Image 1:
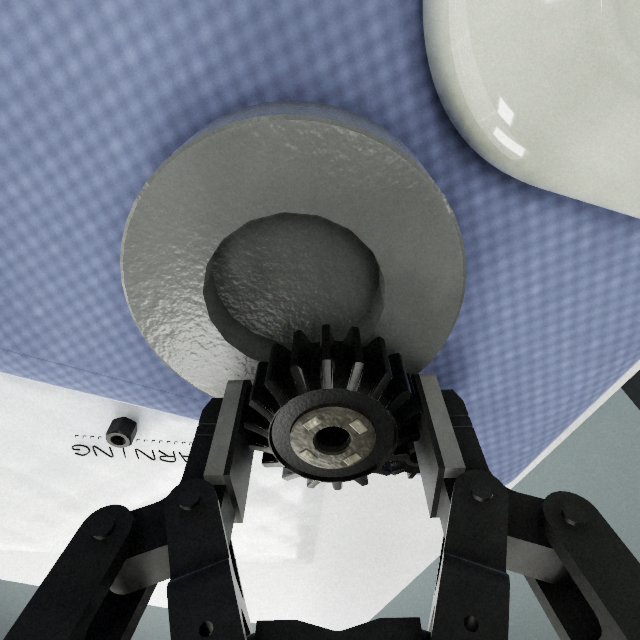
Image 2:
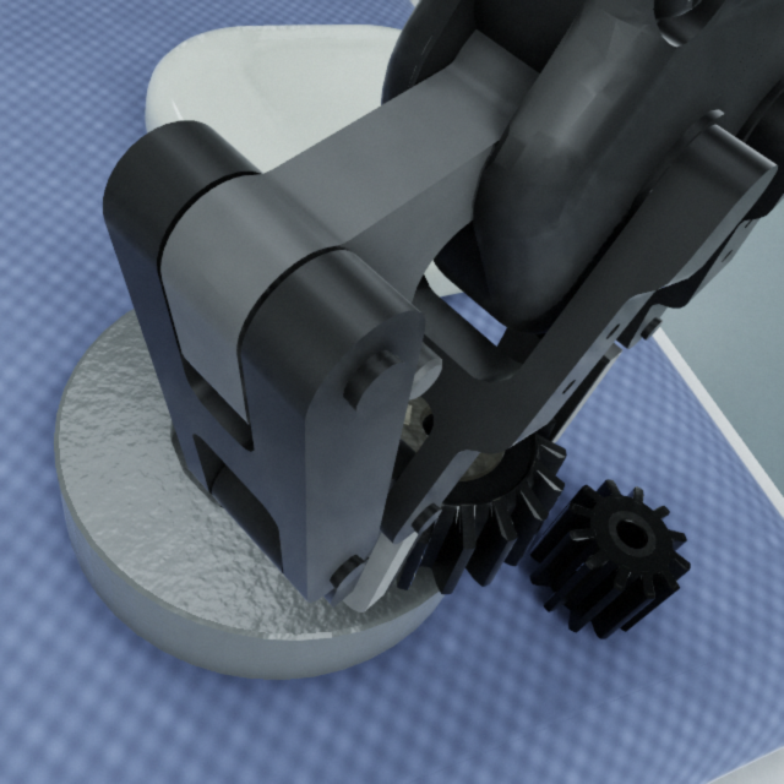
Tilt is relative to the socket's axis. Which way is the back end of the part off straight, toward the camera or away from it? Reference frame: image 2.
Away from the camera, by 2°.
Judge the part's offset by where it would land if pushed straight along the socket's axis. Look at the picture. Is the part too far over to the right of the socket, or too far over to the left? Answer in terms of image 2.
right
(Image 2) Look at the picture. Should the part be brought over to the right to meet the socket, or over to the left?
left
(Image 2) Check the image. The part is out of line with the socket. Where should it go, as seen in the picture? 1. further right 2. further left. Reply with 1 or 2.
2
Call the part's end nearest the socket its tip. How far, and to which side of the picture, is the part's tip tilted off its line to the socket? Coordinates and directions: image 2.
3° to the right
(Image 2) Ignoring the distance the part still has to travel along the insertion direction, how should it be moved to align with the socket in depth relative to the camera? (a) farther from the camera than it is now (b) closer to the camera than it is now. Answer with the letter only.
a
